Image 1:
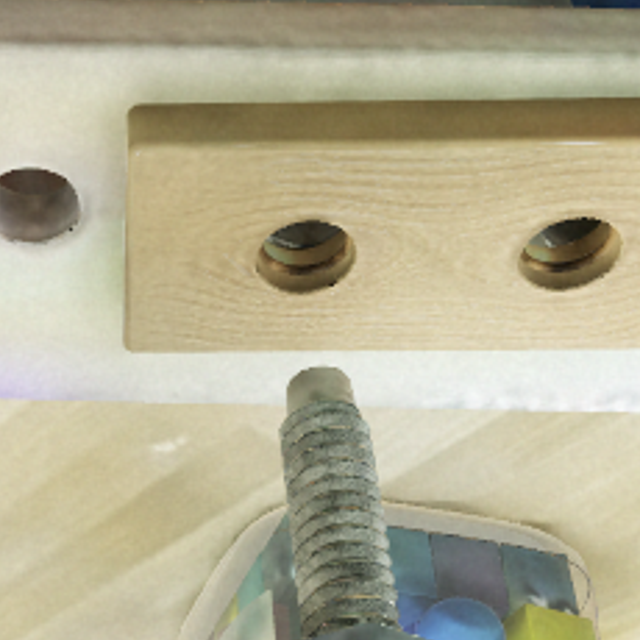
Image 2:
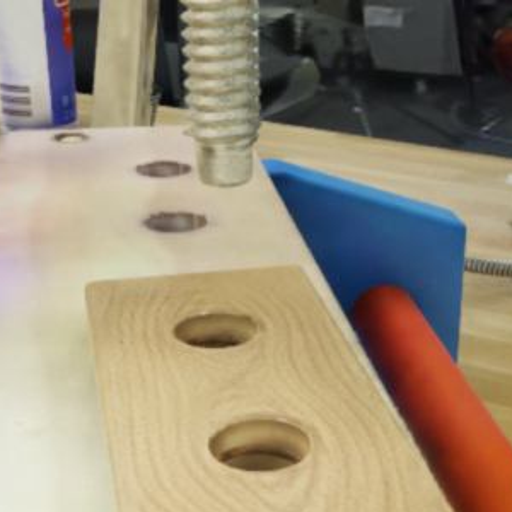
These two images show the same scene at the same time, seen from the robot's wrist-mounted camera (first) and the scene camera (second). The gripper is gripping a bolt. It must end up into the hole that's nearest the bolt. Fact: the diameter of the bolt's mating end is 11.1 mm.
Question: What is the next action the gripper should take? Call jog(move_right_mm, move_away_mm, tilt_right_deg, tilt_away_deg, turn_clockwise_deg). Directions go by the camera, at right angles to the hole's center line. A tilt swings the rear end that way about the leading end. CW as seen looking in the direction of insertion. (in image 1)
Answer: jog(0.2, 2.3, -1, -1, 0)
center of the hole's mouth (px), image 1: [305, 258]
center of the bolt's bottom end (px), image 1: [317, 384]
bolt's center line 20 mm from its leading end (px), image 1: [334, 510]
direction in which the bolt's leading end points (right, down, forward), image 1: [0.00, -0.84, 0.55]
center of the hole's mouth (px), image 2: [216, 329]
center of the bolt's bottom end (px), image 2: [225, 180]
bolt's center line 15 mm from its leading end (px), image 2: [222, 84]
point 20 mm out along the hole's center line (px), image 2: [213, 213]
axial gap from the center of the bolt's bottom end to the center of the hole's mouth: 25 mm
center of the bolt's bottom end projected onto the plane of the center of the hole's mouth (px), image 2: [228, 326]
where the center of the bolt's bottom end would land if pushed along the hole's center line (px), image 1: [302, 247]
